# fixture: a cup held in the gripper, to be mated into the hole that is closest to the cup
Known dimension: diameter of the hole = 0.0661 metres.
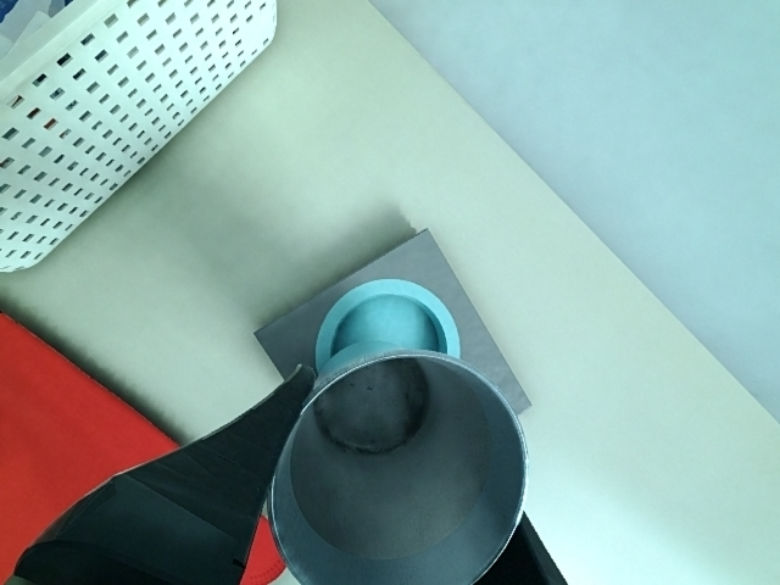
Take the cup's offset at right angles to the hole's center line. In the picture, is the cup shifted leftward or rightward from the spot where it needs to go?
It's shifted leftward.
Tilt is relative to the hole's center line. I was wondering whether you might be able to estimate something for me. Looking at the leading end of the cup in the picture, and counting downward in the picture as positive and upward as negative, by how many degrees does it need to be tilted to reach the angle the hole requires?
+3°
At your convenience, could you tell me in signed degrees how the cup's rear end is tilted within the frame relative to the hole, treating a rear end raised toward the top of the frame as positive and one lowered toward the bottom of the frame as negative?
-3°
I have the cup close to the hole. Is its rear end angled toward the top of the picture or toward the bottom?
Bottom
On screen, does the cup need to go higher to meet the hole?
Yes
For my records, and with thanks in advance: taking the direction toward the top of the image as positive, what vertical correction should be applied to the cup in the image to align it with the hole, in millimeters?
+21.0 mm
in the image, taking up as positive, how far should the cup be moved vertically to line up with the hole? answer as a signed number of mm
+21.0 mm
